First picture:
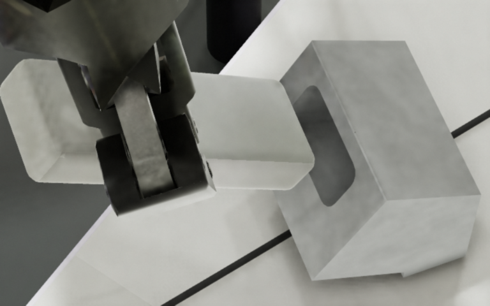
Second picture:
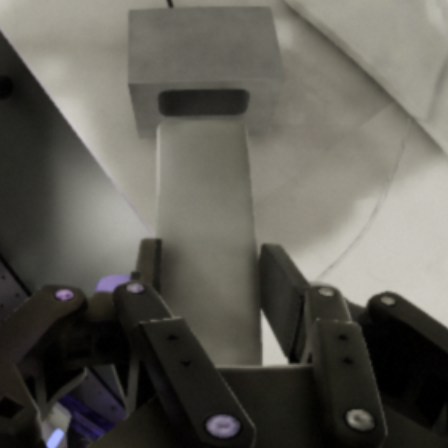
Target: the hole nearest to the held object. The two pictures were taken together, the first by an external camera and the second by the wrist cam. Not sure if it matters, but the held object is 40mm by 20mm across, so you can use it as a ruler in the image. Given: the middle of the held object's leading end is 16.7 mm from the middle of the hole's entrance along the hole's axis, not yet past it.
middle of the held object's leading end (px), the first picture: (288, 134)
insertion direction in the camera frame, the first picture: [0.81, -0.03, 0.59]
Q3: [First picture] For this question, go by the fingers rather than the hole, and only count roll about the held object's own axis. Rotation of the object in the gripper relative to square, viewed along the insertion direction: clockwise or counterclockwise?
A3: Counterclockwise
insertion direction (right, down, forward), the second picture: [0.03, -0.94, 0.33]
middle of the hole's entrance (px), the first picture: (320, 145)
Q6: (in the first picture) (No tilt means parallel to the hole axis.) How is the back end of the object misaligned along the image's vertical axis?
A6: Tilted up
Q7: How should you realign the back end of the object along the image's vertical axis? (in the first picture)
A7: Tilt it down
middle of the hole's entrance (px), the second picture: (203, 103)
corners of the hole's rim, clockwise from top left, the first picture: (314, 79), (359, 176), (326, 212), (283, 116)
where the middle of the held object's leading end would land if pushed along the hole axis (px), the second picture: (199, 97)
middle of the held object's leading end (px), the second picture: (201, 128)
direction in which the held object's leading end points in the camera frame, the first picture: [0.76, 0.04, 0.65]
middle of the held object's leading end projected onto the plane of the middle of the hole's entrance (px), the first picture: (324, 133)
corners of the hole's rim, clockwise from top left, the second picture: (156, 90), (251, 88), (245, 115), (159, 116)
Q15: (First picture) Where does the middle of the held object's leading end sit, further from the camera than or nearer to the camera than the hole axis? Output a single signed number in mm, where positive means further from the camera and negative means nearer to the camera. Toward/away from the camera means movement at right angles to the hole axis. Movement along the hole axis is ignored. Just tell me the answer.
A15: -2.6
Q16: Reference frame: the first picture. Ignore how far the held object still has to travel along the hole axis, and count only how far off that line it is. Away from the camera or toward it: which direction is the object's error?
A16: Toward the camera.
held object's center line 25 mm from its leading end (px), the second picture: (203, 176)
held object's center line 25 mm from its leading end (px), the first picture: (235, 131)
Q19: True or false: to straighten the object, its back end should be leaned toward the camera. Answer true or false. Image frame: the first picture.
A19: false
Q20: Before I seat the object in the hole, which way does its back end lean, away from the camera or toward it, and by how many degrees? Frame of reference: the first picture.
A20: Toward the camera, by 4.7 degrees.
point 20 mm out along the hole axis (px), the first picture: (277, 147)
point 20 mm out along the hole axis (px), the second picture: (206, 139)
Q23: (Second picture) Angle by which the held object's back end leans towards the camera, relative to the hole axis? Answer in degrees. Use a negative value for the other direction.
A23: 6.1
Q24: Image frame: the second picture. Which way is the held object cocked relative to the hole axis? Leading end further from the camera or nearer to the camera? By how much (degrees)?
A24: further, 6.1°
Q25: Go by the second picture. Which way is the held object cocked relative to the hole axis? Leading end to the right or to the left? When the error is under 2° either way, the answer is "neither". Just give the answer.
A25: neither
